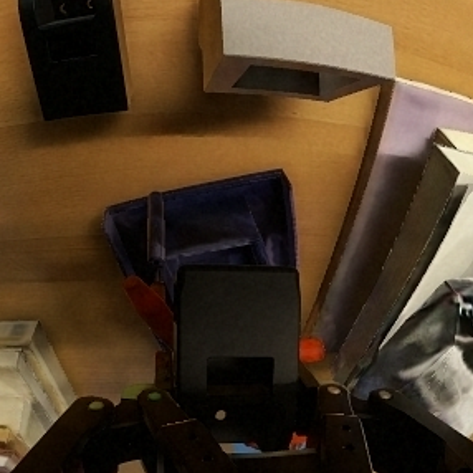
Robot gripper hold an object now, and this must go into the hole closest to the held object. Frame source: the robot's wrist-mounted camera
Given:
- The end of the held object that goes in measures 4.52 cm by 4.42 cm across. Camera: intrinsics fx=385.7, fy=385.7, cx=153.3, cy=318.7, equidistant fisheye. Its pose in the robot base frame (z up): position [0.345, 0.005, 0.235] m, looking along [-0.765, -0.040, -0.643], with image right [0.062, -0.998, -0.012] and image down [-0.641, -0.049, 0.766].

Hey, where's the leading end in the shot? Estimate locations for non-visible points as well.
(230, 269)
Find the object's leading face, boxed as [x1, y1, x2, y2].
[174, 263, 299, 274]
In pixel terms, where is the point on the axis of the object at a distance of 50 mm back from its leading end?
(228, 391)
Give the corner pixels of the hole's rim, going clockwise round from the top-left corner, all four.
(251, 64), (361, 79), (320, 96), (230, 87)
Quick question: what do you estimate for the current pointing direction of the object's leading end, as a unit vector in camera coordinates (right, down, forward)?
[0.00, -1.00, -0.04]
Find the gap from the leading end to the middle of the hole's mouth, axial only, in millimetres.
82 mm
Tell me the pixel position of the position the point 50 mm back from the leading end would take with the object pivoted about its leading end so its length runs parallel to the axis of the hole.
(224, 376)
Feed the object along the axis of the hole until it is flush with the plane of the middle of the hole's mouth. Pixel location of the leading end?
(230, 65)
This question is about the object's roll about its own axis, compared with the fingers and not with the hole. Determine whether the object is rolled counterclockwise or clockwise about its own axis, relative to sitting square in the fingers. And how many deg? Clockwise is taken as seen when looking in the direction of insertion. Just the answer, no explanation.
Counterclockwise, 1 deg
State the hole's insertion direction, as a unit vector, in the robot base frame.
[0.88, 0.08, -0.47]
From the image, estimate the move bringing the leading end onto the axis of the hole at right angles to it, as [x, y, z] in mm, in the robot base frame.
[-5.7, -31.1, -16.2]
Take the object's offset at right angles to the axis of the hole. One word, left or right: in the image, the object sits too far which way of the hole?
left
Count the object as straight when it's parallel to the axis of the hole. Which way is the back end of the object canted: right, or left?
It's canted right.
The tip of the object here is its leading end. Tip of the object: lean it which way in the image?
Right
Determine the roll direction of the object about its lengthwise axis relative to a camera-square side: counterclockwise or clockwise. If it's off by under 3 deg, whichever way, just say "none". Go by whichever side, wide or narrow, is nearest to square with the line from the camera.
Clockwise
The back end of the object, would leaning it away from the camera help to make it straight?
Yes
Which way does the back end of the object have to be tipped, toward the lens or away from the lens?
Away from the lens
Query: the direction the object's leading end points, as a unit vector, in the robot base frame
[0.67, 0.05, -0.74]
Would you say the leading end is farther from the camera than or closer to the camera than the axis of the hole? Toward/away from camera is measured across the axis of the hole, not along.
Closer
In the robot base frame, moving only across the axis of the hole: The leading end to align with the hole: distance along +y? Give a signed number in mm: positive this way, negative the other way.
-31
